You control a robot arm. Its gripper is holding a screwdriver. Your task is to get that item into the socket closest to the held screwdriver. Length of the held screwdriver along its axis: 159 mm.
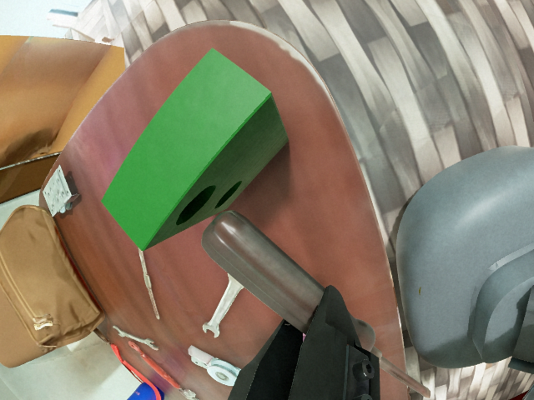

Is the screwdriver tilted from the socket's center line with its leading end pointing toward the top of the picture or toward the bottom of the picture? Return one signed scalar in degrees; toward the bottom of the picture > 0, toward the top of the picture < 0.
1
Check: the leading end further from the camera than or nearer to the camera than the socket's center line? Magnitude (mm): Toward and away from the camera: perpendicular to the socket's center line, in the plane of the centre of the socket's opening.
0 mm
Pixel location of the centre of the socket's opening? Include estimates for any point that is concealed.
(196, 205)
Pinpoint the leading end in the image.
(212, 222)
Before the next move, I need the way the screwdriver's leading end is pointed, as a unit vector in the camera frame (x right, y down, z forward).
[-0.74, -0.67, 0.03]
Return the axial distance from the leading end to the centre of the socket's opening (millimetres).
9
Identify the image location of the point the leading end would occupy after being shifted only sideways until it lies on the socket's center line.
(213, 222)
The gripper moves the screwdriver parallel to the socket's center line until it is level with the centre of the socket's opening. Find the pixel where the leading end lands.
(195, 205)
